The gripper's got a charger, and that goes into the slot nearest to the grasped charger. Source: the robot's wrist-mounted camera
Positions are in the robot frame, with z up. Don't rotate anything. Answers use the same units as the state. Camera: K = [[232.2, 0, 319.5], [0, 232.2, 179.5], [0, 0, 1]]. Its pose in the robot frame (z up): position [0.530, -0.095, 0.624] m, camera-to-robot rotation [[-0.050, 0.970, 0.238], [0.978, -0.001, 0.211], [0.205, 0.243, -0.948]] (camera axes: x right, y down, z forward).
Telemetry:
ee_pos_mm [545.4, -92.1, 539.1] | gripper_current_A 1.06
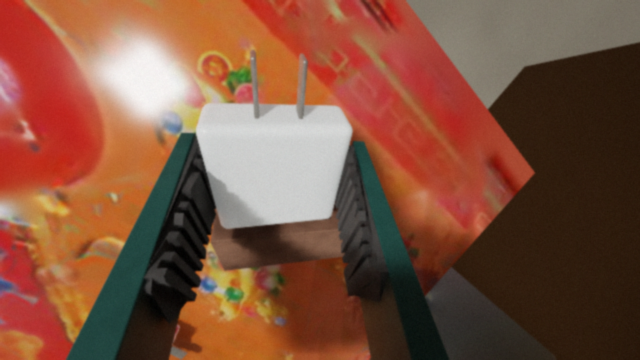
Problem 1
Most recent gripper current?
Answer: 1.06 A
